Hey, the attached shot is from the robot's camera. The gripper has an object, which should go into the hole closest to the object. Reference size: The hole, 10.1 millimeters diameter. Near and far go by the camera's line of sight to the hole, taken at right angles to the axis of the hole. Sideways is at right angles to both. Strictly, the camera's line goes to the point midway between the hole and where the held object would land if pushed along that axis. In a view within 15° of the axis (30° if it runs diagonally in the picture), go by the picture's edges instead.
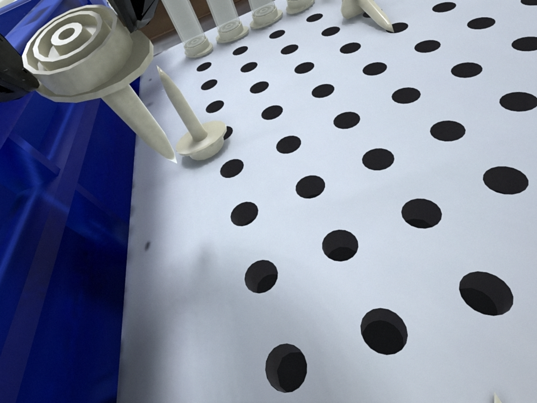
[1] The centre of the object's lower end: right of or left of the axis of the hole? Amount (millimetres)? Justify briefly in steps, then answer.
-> Bottom at [177, 163], hole at [244, 213]
Gap along the axis ≈ 28.2 mm
Pushed straight in, it lands at [218, 218]
Its miss has a component of 23.4 px left
Scale that way ≈ 2.88 px/mm
Offset = 23.4 / 2.88 = 8.1 mm
Answer: 8.1 mm left
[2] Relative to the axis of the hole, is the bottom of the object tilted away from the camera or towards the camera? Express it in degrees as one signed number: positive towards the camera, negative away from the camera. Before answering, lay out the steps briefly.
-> If it were straight, the object would be seen about 56° from end-on
It's seen about 43° from end-on
Its tail end leans 56 - 43 = 13° towards the camera, so its bottom points away from the camera
Answer: -13
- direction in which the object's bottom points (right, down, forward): [0.18, 0.43, 0.89]
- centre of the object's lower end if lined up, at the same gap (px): [208, 156]
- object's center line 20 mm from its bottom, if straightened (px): [131, 103]
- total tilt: 13 degrees
